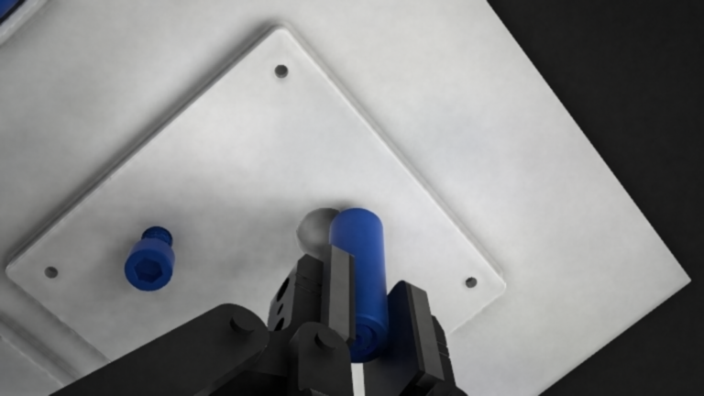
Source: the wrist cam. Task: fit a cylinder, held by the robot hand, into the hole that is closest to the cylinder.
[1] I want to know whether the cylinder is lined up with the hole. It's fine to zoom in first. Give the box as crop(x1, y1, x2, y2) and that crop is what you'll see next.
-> crop(250, 130, 490, 370)
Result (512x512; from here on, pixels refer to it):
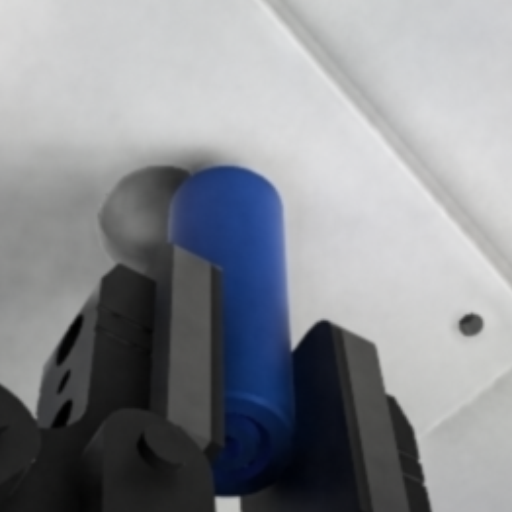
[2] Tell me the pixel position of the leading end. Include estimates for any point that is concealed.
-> (226, 212)
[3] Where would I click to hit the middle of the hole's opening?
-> (158, 222)
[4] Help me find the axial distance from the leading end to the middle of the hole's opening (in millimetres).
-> 2.4 mm
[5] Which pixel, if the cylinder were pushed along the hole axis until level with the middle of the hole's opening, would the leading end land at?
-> (224, 205)
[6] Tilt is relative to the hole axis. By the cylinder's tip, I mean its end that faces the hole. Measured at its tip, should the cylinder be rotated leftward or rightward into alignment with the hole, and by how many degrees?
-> Leftward, 9°
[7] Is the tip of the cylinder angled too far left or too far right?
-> Too far right
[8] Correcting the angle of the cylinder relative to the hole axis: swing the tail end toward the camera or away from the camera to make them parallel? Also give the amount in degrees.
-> Toward, 8°
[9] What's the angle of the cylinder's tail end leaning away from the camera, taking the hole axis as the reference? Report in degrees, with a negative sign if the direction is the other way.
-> +8
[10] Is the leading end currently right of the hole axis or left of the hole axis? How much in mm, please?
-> Right, 9.7 mm
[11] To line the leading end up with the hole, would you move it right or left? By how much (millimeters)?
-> Left, 9.7 mm
